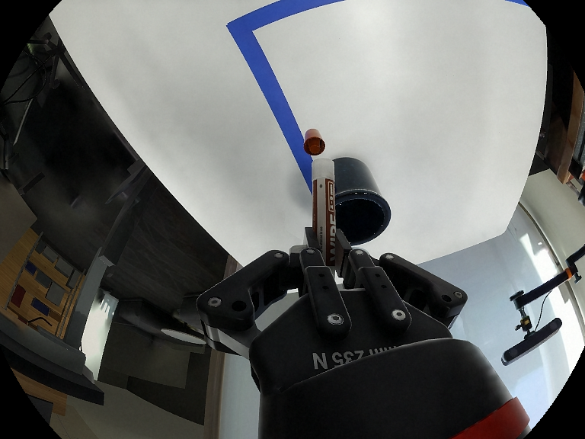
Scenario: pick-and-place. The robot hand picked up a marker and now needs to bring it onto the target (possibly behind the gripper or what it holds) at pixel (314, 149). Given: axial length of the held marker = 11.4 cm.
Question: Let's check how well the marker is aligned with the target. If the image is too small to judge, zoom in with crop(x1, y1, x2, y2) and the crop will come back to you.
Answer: crop(270, 110, 370, 210)
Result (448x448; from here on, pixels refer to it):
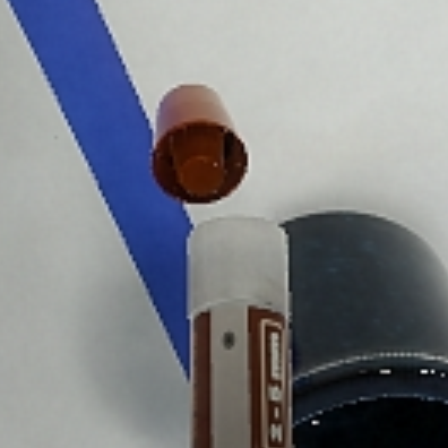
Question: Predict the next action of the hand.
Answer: Swing the marker's tail end 7° right and 32° closer to the camera, pivoting on its leading end. Shift the marker 4.6 mm left and 7.2 mm closer to the camera. Then slide it straight on.
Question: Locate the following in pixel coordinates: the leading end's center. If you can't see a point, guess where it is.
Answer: [237, 236]
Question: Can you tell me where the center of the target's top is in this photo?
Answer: [201, 177]
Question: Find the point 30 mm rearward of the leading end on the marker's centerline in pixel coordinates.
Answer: [240, 394]
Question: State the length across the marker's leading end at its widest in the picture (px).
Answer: 98 px
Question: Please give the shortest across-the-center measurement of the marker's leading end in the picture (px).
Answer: 42 px
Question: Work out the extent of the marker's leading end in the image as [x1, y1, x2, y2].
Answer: [188, 214, 286, 257]
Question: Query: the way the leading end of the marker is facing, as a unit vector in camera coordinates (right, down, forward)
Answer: [0.02, -0.98, 0.19]
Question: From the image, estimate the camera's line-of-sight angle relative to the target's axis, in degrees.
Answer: 29°
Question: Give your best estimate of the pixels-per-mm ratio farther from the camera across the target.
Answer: 4.6
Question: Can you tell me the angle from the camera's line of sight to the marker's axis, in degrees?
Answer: 64°
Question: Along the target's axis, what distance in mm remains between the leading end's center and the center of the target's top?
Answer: 11.3 mm
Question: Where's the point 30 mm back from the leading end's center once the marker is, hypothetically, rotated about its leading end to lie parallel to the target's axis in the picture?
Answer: [255, 337]
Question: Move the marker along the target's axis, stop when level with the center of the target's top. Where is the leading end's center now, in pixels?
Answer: [231, 205]
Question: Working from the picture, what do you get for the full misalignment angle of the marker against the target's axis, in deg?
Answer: 32°
